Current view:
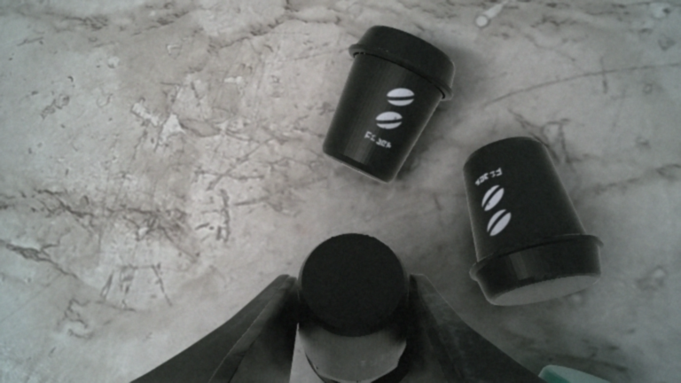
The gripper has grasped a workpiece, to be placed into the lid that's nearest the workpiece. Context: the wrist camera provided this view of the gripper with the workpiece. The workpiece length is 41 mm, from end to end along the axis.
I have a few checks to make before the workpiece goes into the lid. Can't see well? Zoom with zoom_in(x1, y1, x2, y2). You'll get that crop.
zoom_in(280, 163, 500, 383)
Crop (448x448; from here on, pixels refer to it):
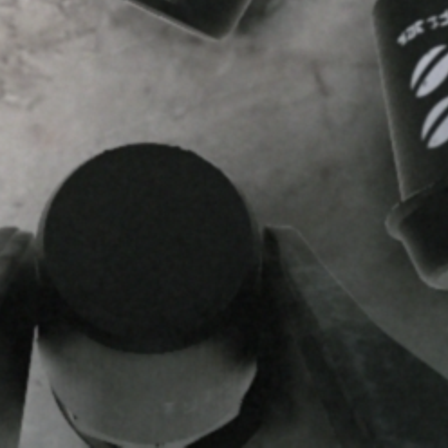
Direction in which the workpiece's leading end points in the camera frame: [0.03, 0.53, 0.85]
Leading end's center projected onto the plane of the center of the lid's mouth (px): [157, 345]
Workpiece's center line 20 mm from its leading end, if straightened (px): [121, 347]
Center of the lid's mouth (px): [161, 345]

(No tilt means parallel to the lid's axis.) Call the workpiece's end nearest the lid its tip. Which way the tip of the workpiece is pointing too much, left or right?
It points too much to the left.

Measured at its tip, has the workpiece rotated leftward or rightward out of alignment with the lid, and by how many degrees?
Leftward, 9°

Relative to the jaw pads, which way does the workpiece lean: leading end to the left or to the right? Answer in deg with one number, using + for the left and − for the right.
1

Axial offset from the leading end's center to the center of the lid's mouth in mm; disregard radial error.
Can't tell exactly when looking along the axis: probably 4 to 22 mm. A side view would help.

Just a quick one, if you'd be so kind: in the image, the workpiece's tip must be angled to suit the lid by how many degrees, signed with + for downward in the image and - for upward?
-18°

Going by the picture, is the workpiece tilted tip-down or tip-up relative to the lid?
tip-down
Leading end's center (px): [149, 345]
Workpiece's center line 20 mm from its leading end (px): [148, 298]
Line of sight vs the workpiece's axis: 17°
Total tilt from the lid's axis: 20°
